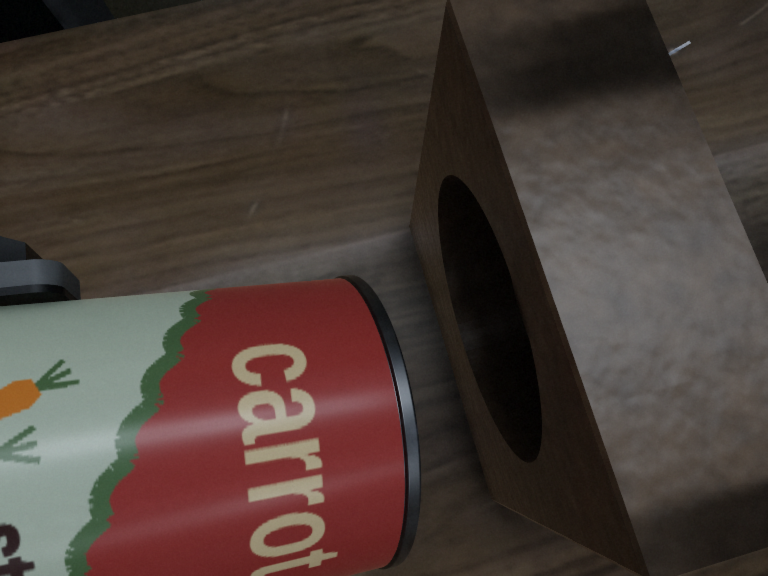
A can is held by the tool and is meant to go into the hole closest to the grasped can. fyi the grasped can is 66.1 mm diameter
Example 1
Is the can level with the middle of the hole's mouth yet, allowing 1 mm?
no
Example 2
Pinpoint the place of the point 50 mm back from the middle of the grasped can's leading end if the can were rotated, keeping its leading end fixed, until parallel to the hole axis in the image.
(151, 475)
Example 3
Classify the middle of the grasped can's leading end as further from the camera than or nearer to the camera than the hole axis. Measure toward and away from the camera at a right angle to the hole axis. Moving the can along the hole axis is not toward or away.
further
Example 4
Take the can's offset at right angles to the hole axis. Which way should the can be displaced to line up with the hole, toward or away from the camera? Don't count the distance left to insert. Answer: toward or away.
toward
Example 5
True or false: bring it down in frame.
False
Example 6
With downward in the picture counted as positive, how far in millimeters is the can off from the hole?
+14.5 mm
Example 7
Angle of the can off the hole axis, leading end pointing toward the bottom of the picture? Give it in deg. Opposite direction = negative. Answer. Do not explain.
7
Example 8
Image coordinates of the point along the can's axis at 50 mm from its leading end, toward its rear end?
(134, 453)
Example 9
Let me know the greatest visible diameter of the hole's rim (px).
297 px
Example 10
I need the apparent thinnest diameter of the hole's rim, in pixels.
65 px
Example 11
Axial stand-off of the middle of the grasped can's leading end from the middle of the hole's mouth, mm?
32.4 mm
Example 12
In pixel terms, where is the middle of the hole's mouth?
(481, 317)
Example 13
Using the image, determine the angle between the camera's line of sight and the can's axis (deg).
73 degrees
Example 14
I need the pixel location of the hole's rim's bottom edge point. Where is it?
(524, 461)
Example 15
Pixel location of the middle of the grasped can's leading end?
(363, 415)
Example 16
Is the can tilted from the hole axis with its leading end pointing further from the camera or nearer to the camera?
further
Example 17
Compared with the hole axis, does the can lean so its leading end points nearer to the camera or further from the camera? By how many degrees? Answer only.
further, 17 degrees
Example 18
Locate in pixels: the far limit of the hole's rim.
(459, 330)
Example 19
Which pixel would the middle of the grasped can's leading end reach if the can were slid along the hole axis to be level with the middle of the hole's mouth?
(495, 378)
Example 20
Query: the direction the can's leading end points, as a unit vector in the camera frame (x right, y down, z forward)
[0.93, -0.08, 0.35]
